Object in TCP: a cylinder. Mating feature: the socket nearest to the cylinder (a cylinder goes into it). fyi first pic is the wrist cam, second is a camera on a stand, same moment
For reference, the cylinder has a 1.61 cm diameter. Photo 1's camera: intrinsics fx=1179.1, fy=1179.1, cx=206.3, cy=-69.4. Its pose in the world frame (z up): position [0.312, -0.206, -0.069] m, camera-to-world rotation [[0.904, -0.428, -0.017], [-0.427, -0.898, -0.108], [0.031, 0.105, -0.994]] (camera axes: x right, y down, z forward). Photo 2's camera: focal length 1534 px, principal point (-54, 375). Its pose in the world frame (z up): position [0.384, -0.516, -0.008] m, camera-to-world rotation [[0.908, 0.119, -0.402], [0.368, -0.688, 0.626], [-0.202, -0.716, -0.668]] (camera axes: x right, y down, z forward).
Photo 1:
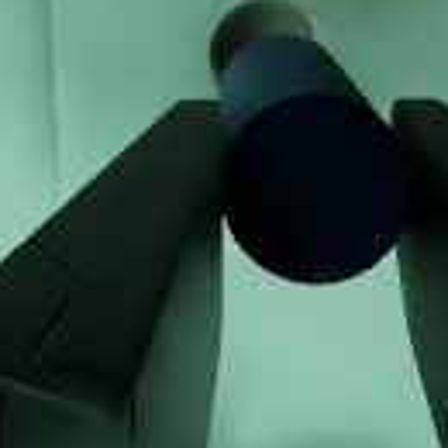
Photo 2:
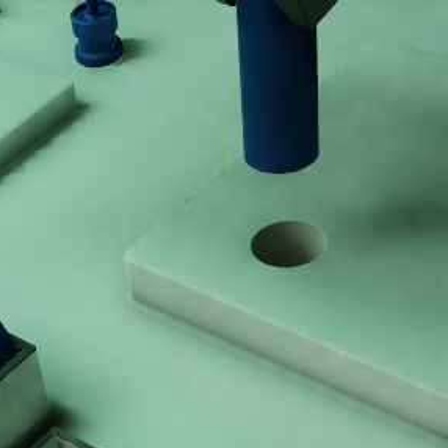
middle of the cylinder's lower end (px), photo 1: (282, 97)
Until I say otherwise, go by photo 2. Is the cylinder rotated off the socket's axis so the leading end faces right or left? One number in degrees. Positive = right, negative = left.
-2
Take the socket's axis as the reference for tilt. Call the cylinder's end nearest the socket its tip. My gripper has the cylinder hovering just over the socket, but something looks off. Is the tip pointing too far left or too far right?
Too far left.
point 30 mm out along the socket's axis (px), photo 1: (288, 107)
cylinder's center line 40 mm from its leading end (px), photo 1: (308, 167)
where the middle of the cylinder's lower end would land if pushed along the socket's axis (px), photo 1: (266, 56)
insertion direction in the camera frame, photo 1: [-0.03, -0.11, 0.99]
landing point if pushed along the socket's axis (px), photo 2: (287, 243)
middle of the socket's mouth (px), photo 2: (288, 243)
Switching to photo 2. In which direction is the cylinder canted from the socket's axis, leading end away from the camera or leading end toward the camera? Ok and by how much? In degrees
toward, 5 deg
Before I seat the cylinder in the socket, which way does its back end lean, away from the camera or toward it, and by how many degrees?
Away from the camera, by 5 degrees.
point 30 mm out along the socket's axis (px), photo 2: (281, 136)
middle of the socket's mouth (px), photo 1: (267, 55)
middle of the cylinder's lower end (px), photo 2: (281, 155)
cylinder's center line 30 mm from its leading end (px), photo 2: (277, 30)
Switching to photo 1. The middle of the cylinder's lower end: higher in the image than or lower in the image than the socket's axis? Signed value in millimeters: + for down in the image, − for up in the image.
+0.1
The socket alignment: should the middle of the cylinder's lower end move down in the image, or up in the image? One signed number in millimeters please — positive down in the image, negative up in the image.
-0.1
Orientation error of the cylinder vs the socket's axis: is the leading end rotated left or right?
right
